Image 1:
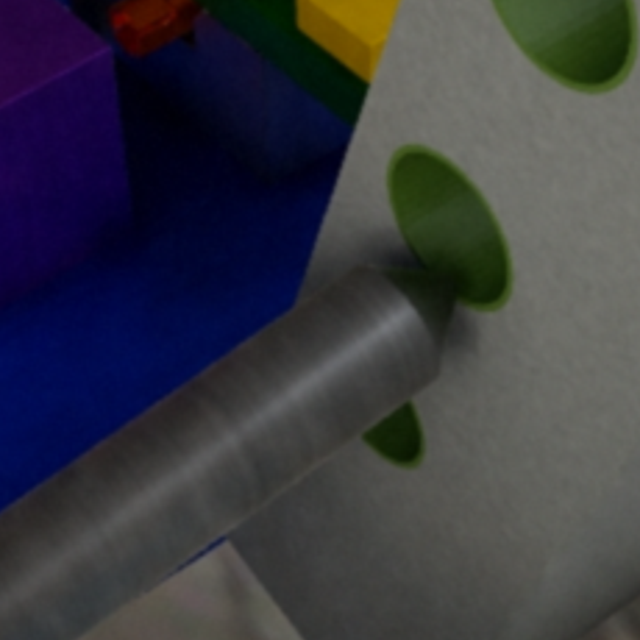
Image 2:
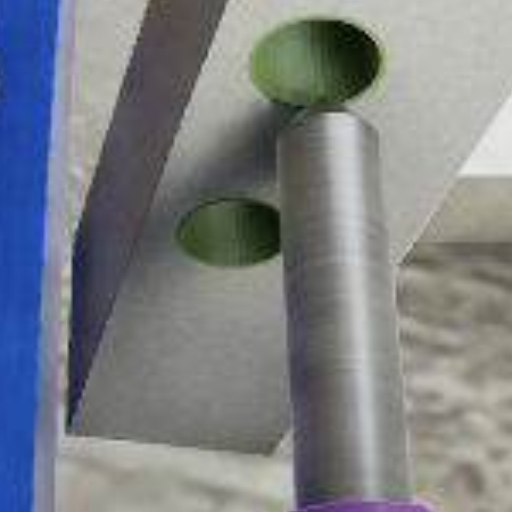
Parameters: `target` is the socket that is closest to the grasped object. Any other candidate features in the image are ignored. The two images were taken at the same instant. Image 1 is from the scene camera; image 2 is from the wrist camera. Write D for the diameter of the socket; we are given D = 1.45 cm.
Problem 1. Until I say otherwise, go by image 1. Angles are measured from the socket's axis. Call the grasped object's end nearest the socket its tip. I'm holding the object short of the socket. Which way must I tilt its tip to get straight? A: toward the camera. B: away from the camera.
B
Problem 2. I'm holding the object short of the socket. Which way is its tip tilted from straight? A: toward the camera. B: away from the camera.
A
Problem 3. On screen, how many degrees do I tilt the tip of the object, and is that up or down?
3.4°, down
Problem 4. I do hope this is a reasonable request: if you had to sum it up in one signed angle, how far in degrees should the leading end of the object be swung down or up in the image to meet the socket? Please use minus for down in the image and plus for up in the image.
-3.4°
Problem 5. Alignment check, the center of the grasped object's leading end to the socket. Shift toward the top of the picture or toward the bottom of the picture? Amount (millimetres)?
4.0 mm up
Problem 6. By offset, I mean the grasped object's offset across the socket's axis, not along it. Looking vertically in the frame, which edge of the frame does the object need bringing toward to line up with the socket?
The top edge
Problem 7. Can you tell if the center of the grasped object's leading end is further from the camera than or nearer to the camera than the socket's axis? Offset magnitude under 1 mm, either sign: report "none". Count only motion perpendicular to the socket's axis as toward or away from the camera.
Further
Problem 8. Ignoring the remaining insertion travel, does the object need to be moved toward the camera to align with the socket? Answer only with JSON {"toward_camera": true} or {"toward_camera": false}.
{"toward_camera": true}
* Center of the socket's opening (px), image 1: (448, 228)
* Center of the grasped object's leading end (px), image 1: (450, 282)
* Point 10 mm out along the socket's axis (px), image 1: (356, 285)
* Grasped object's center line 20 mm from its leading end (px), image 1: (268, 412)
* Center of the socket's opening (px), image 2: (317, 64)
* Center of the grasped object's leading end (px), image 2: (324, 99)
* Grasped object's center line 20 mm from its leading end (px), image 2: (335, 243)
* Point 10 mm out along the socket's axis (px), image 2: (323, 128)
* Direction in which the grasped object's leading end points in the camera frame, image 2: [-0.04, -0.95, 0.31]
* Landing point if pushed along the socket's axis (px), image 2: (324, 97)
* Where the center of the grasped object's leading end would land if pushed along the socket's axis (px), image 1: (454, 280)
